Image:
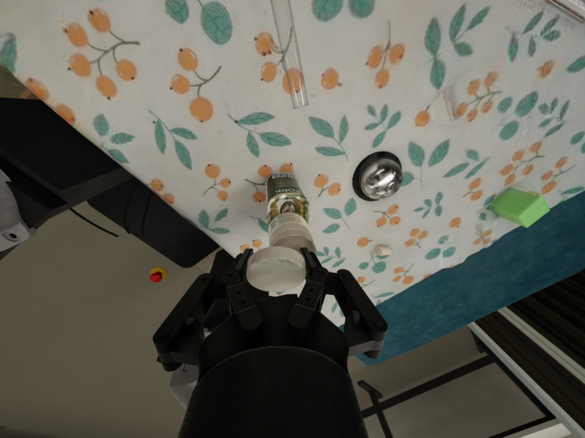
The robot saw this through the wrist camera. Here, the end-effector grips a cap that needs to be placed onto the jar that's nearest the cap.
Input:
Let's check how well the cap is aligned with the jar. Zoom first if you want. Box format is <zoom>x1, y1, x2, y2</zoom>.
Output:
<zoom>190, 190, 360, 360</zoom>
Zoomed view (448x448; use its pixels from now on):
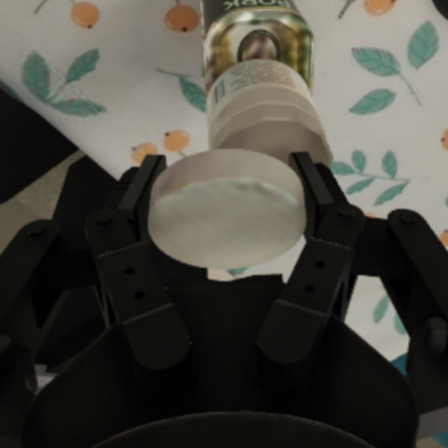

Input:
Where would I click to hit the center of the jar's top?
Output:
(272, 168)

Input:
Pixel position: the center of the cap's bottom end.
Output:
(228, 198)

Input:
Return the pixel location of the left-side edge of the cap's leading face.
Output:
(152, 206)

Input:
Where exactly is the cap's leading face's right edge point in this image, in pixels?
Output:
(303, 191)

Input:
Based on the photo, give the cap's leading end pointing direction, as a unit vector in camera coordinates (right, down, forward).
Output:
[-0.06, -0.65, 0.76]

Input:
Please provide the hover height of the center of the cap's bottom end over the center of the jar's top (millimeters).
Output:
14.9

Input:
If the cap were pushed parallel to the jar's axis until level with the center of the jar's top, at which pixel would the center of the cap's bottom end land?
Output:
(225, 172)

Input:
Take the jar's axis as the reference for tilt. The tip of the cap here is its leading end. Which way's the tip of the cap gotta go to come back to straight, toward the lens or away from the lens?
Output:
Away

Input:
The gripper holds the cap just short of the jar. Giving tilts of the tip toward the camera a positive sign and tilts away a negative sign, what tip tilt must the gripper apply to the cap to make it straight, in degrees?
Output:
-11°

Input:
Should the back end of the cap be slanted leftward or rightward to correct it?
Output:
It should be slanted rightward.
